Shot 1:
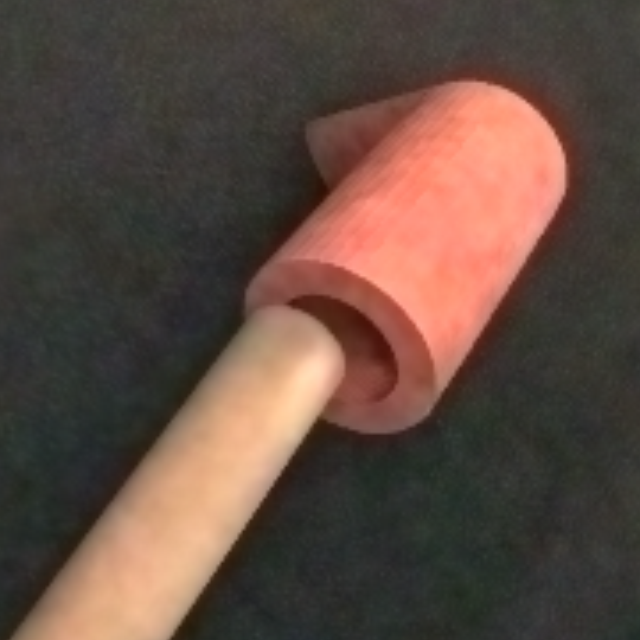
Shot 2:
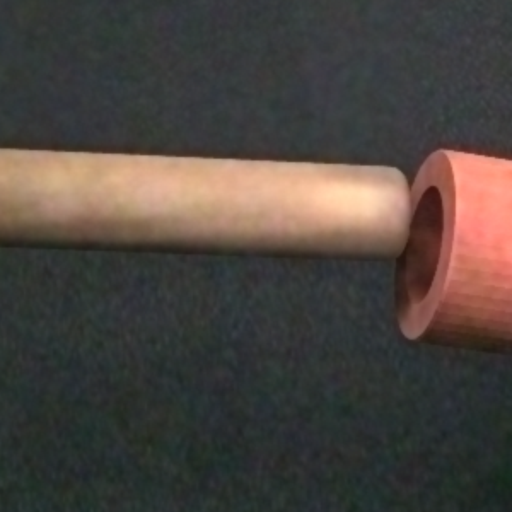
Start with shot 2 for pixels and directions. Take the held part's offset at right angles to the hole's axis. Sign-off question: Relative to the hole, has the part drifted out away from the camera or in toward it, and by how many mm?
Out away from the camera, 2.8 mm
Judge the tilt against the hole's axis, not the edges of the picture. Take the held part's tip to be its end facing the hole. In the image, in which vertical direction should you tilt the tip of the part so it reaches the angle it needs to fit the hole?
Down
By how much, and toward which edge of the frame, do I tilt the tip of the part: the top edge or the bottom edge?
7.1° toward the bottom edge
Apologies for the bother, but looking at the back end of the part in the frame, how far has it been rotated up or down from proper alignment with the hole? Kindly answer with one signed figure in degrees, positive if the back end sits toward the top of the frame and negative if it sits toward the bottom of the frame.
-7.1°
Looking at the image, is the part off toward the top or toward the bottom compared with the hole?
It's off toward the top of the image.
